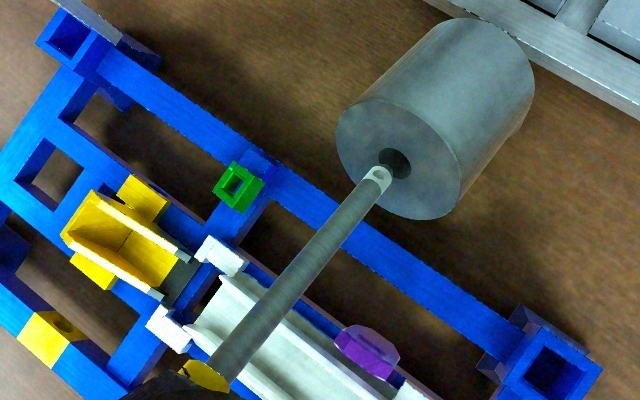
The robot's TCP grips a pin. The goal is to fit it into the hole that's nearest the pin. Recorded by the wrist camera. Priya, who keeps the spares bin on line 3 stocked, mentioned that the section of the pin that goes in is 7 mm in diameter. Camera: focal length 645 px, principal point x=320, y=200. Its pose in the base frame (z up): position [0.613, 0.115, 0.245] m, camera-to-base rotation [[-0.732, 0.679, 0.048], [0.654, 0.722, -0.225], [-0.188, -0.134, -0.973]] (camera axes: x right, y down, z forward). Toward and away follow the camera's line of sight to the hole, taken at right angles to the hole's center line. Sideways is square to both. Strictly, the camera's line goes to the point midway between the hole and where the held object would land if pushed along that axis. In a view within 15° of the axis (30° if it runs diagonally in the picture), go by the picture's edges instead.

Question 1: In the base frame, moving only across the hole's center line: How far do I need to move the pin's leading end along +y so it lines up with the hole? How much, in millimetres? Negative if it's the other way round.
0.6
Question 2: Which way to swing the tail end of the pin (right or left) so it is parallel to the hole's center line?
left
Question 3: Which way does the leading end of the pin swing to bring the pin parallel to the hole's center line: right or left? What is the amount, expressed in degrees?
2 deg right
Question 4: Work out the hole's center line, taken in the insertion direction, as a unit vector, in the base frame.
[-0.80, -0.18, -0.57]
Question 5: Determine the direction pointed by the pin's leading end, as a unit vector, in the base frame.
[-0.69, -0.22, -0.69]
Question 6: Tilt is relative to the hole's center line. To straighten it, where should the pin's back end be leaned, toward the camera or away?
It should be leaned away from the camera.
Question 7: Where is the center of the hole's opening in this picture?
x=394, y=163
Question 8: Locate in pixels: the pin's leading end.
x=385, y=170
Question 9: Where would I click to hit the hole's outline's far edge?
x=386, y=172
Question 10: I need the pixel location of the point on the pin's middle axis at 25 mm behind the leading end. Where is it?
x=346, y=217
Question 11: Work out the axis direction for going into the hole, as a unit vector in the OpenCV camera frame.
[0.58, -0.60, 0.55]
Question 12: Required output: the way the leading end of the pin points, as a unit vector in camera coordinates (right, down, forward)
[0.49, -0.54, 0.68]
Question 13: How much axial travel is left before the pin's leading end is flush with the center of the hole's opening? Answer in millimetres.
4.1 mm
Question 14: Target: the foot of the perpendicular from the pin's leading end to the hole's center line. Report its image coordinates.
x=387, y=171
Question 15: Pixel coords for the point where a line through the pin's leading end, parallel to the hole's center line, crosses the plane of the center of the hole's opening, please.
x=392, y=162
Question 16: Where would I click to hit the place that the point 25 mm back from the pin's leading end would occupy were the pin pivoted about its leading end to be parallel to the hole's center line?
x=337, y=222
